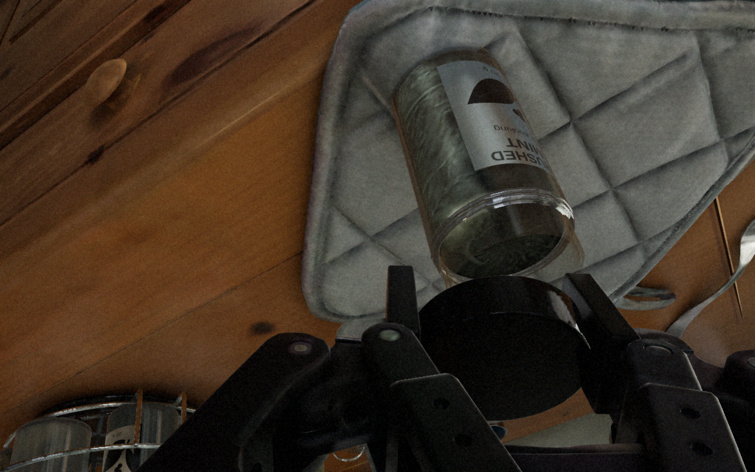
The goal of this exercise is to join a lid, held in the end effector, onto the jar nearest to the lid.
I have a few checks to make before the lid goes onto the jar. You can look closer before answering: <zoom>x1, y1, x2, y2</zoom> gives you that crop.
<zoom>330, 52, 750, 472</zoom>
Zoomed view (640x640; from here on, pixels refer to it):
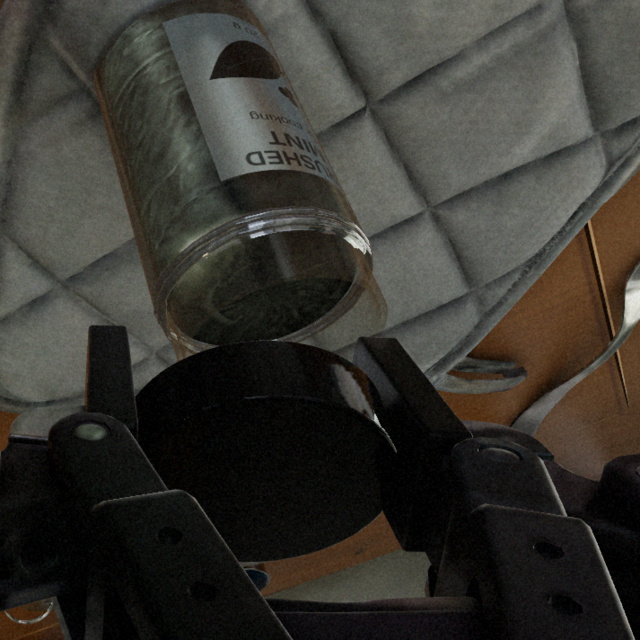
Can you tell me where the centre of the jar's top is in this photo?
[282, 342]
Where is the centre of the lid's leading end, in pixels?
[251, 431]
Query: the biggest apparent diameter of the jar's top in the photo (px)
217
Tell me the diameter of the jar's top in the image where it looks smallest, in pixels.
112
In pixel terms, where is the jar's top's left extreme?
[180, 375]
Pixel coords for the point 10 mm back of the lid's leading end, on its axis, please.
[259, 477]
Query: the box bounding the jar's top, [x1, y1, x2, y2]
[177, 274, 388, 400]
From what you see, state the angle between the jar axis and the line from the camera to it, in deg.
59
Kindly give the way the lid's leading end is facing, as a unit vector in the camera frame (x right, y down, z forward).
[0.02, -0.65, 0.76]
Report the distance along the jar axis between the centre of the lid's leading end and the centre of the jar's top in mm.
17.5 mm
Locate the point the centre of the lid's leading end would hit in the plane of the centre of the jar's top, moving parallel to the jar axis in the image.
[225, 349]
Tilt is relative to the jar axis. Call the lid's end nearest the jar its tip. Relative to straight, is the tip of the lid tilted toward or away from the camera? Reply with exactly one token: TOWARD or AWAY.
AWAY
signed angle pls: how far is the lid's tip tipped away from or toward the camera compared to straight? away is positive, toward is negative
+13°
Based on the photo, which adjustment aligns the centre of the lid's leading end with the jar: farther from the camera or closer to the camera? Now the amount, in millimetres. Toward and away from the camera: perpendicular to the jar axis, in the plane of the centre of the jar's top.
4.0 mm farther
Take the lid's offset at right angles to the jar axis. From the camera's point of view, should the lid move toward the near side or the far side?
Toward the far side.
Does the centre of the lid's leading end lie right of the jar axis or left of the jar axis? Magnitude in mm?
10.5 mm left
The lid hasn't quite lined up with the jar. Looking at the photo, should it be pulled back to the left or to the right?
It should be pulled back to the right.
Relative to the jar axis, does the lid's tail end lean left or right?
left
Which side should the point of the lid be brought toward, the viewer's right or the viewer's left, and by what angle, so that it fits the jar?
The viewer's left, 6°
